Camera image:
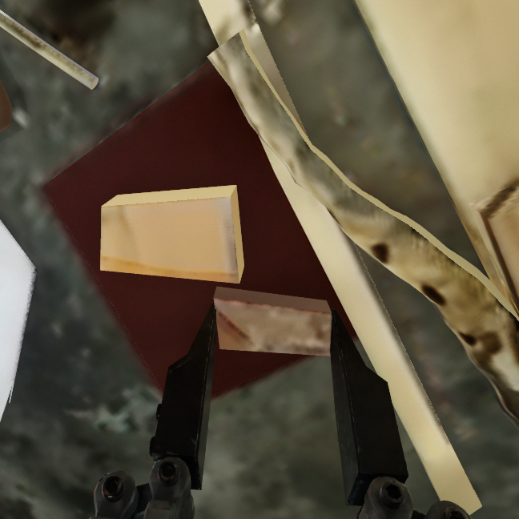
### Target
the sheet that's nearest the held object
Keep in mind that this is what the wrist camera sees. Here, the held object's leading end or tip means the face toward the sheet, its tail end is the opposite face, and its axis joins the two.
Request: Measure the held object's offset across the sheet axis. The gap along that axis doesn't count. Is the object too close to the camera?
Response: No.

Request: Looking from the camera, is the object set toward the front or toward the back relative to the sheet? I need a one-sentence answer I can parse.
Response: It is set toward the back.

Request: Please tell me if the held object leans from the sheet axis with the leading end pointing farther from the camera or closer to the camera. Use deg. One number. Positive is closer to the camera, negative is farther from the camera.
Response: -9.7

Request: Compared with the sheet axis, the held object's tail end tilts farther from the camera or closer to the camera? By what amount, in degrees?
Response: Closer, 9.7°
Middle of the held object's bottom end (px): [271, 313]
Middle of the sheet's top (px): [194, 258]
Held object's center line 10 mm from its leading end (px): [272, 323]
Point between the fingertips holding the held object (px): [272, 308]
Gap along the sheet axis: 8.8 mm
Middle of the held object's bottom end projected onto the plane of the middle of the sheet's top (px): [272, 302]
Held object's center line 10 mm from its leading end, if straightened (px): [270, 327]
